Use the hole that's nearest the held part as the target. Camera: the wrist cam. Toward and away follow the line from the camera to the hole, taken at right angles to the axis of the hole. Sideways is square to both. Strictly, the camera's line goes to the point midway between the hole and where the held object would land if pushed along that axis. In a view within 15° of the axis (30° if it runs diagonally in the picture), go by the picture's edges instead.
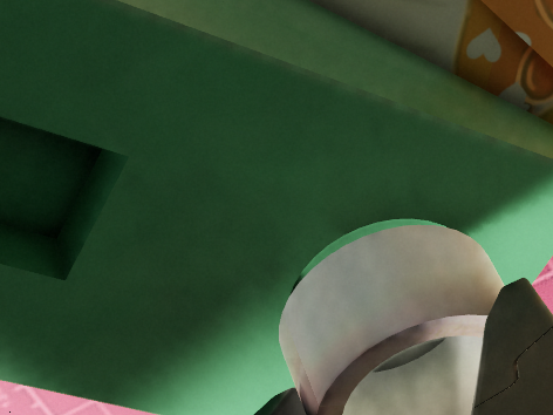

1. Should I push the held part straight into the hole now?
No. Swing the held part's rear end 7 deg toward the viewer, pivoting on its leading end. Shift the held part 19.3 mm away from the viewer. Then slide it straight in.
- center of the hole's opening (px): [384, 301]
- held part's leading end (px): [387, 310]
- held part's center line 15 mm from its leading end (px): [420, 382]
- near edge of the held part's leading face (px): [355, 240]
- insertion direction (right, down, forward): [-0.24, -0.62, 0.74]
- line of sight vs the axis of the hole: 43 deg
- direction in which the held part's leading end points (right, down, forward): [-0.28, -0.69, 0.66]
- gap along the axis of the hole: 22.6 mm
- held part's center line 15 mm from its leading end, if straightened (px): [417, 375]
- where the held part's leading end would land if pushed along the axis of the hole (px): [347, 224]
